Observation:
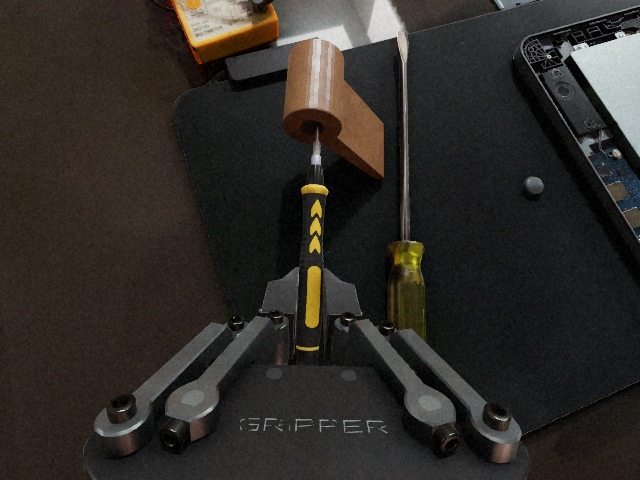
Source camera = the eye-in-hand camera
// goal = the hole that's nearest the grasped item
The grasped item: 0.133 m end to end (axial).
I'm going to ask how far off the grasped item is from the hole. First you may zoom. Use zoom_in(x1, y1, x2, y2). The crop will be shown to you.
zoom_in(250, 90, 350, 190)
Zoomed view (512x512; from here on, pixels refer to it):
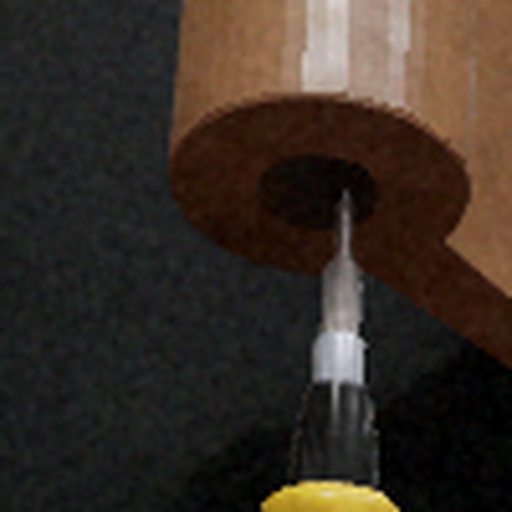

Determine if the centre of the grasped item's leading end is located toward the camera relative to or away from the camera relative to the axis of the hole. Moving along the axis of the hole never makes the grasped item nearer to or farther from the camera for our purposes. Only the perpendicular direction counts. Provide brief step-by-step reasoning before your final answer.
Leading end at (346, 188), hole at (319, 193)
Gap along the axis ≈ 0.9 mm
Pushed straight in, it lands at (347, 181)
Its miss has a component of 14.1 px toward the camera
Scale that way ≈ 5.48 px/mm
Offset = 14.1 / 5.48 = 2.6 mm
Answer: Toward

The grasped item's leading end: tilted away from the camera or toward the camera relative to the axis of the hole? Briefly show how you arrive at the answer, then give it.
Leading end at (346, 188)
30 mm back along its center line: (334, 463)
If it were straight, that would be at (332, 442)
The difference has a component of 25.9 px away from the camera
At about 4.31 px/mm, that's 25.9 / 4.31 = 6.0 mm
Its tail end leans asin(6.0 / 30) = 12° that way, so its leading end points toward the camera
Answer: Toward
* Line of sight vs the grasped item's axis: 67 degrees
